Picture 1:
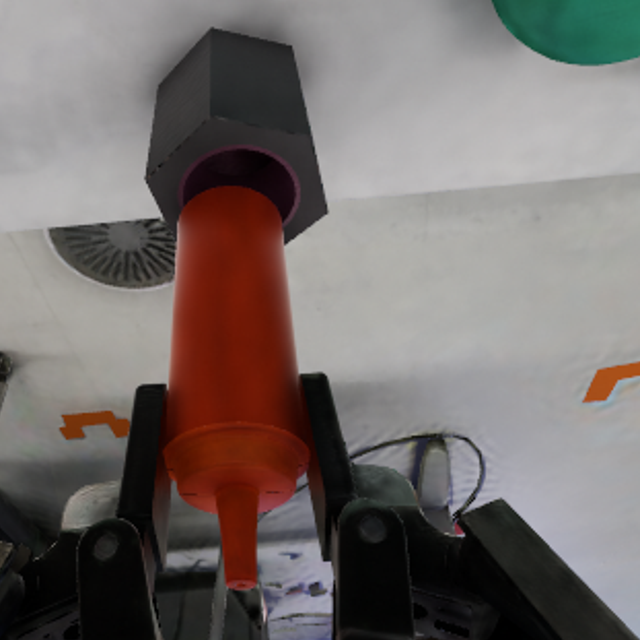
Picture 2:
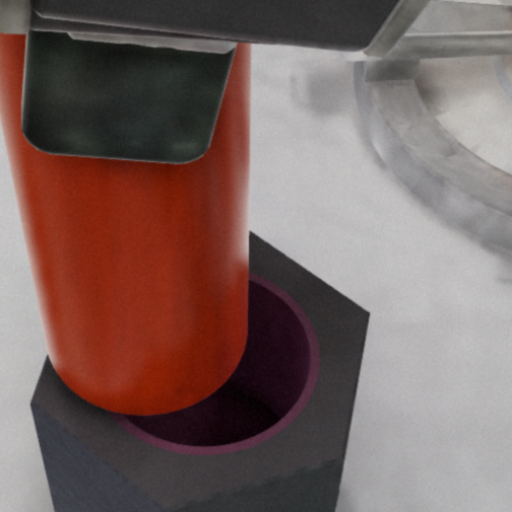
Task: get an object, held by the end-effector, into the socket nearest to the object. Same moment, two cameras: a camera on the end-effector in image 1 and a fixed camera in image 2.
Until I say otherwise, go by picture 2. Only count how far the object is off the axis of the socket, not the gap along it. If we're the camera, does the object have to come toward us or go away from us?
toward us
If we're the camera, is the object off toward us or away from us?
away from us
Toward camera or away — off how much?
3.4 mm away from the camera.
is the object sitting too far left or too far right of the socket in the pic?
too far left
